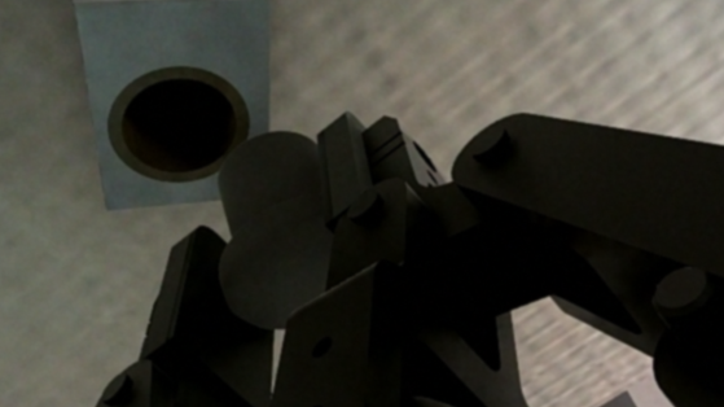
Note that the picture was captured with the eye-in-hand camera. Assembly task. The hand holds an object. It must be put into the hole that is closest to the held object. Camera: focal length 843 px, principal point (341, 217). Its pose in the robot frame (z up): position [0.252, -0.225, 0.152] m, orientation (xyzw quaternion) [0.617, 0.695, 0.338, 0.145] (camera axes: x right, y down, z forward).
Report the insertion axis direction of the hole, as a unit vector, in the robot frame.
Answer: [0.00, 0.00, -1.00]
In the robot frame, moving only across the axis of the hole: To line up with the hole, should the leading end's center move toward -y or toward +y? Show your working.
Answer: Move to the right ≈ -15.8 mm, along [-0.26, 0.97, 0.00]
Move away from the viewer ≈ -2.4 mm, along [0.97, 0.26, 0.00]
y: -15.8 × 0.97 + -2.4 × 0.26 = -16.0 mm
=> -y
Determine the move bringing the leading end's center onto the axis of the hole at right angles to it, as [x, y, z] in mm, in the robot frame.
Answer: [1.8, -15.8, 0.0]
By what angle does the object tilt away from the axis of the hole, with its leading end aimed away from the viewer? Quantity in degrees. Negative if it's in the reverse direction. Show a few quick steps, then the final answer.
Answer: If it were straight, the object would be seen about 39° from end-on
It's seen about 46° from end-on
Its back end leans 46 - 39 = 7° away from the viewer, so its leading end points toward the viewer
=> -7
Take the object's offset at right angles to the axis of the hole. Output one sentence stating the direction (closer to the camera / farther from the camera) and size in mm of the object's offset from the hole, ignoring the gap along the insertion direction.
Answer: The object is 2.4 mm farther from the camera.
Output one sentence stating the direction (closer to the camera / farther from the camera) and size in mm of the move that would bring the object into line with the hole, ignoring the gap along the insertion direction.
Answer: Move it 2.4 mm closer to the camera.
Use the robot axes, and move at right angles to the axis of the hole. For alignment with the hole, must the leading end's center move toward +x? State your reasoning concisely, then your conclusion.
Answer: Move to the right ≈ -15.8 mm, along [-0.26, 0.97, 0.00]
Move away from the viewer ≈ -2.4 mm, along [0.97, 0.26, 0.00]
x: -15.8 × -0.26 + -2.4 × 0.97 = 1.8 mm
=> Yes
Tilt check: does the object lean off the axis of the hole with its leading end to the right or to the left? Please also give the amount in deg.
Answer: 5° left
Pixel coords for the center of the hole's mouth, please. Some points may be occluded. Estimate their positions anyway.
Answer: (180, 127)
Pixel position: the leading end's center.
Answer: (270, 169)
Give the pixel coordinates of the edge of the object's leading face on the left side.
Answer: (216, 183)
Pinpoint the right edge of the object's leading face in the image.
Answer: (322, 156)
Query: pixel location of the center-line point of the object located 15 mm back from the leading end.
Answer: (291, 225)
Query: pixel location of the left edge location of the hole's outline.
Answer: (123, 137)
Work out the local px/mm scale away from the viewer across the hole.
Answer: 4.1
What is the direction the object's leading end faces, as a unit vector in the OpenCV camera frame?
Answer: [-0.31, -0.71, 0.63]
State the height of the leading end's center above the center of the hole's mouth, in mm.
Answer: 15.8
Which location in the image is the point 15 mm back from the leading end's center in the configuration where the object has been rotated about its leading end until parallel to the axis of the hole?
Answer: (282, 220)
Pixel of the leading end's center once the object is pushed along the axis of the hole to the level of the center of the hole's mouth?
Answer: (258, 123)
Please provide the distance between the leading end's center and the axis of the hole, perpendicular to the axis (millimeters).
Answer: 15.9
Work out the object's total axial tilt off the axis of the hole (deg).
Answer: 9
